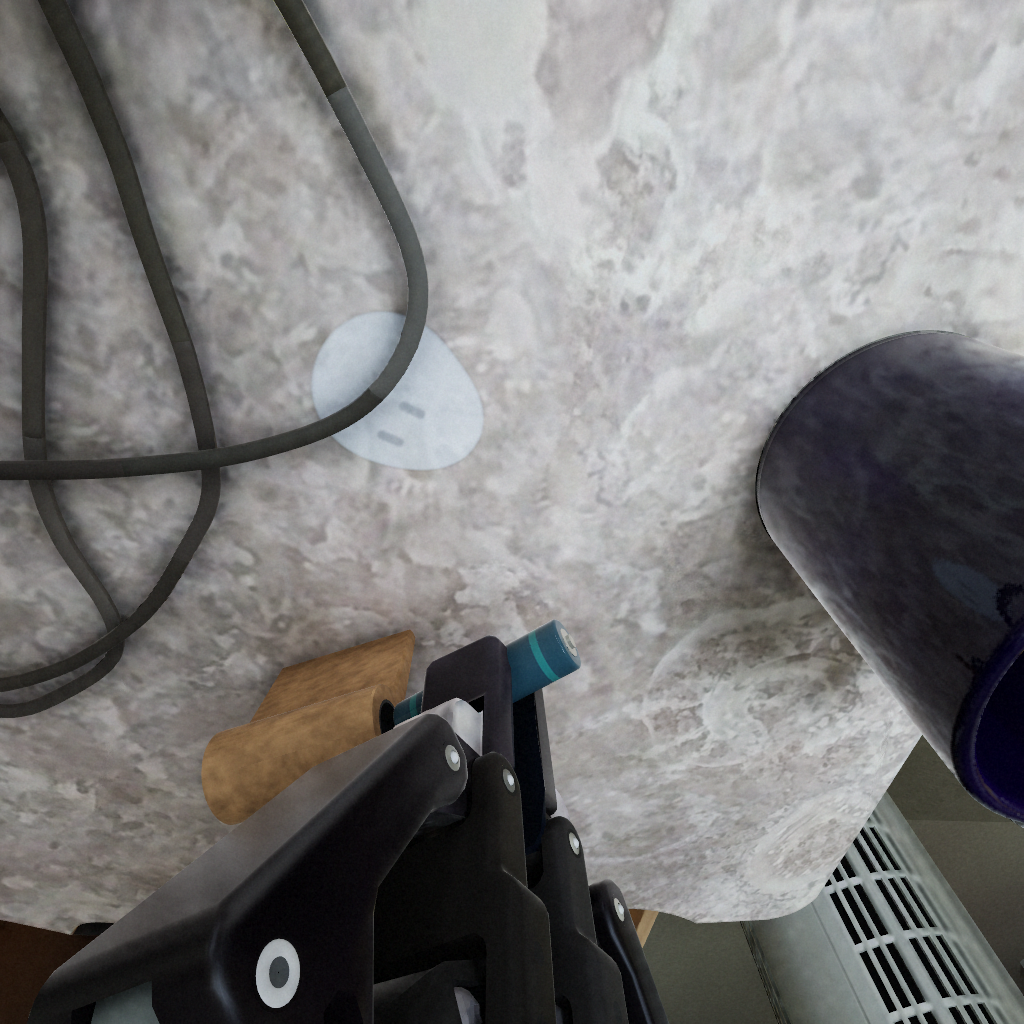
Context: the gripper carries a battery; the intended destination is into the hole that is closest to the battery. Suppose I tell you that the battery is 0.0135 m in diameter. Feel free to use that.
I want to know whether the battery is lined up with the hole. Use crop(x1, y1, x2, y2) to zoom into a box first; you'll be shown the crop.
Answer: crop(290, 610, 560, 880)
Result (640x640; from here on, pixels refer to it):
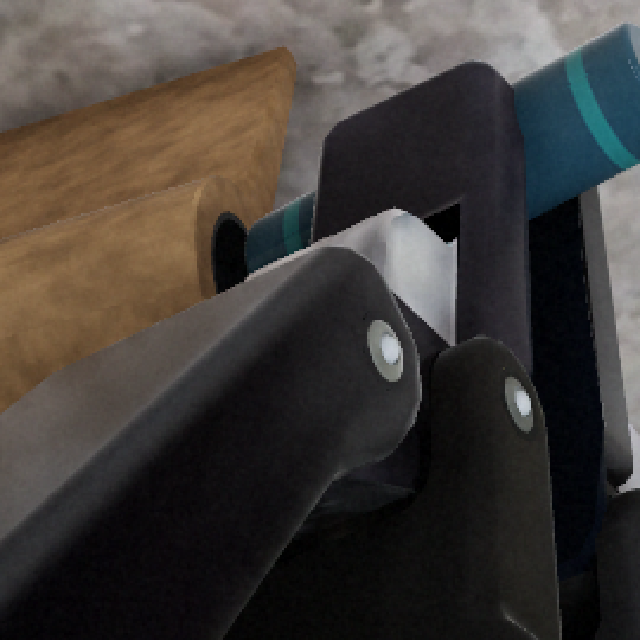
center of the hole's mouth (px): [241, 282]
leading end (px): [277, 280]
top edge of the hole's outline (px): [227, 219]
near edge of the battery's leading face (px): [247, 290]
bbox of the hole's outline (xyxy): [214, 218, 266, 348]
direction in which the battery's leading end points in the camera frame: [-0.84, 0.50, 0.20]
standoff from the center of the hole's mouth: 5.1 mm
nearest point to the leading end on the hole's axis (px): [283, 270]
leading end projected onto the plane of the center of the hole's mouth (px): [234, 292]
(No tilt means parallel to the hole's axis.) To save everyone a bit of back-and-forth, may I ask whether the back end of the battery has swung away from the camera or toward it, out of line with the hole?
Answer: Toward
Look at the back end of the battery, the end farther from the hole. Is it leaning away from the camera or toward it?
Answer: Toward it
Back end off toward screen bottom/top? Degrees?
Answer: Toward screen top, 10.4°
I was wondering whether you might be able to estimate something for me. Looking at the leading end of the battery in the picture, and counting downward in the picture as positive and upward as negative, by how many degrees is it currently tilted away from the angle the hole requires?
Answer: +10.4°
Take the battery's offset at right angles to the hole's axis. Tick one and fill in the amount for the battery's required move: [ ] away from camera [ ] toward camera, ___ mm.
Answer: Away from camera, 2.7 mm
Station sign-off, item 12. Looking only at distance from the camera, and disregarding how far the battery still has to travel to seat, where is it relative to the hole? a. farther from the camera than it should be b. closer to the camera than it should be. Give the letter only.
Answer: b
